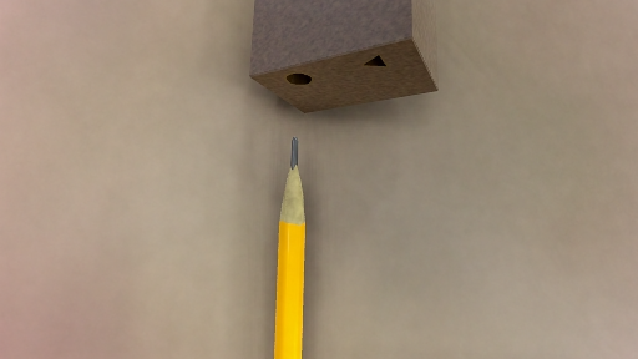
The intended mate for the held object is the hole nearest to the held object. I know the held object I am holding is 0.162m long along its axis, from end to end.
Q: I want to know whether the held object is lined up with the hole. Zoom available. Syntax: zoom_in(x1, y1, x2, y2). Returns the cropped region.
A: zoom_in(180, 40, 380, 240)
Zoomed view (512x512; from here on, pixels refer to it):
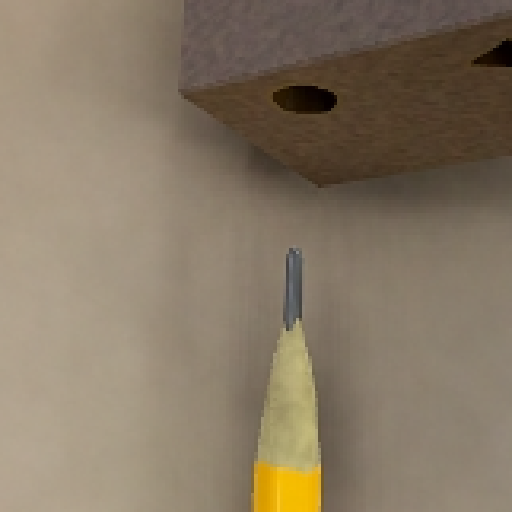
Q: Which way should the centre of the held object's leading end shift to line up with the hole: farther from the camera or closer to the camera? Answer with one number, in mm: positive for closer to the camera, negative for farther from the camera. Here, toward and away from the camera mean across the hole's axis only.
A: 8
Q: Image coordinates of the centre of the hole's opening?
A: (305, 100)
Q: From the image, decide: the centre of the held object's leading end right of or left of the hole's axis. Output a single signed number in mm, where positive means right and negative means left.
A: 0
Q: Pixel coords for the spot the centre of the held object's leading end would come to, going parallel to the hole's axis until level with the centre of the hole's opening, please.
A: (300, 128)
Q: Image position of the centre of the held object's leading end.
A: (295, 248)
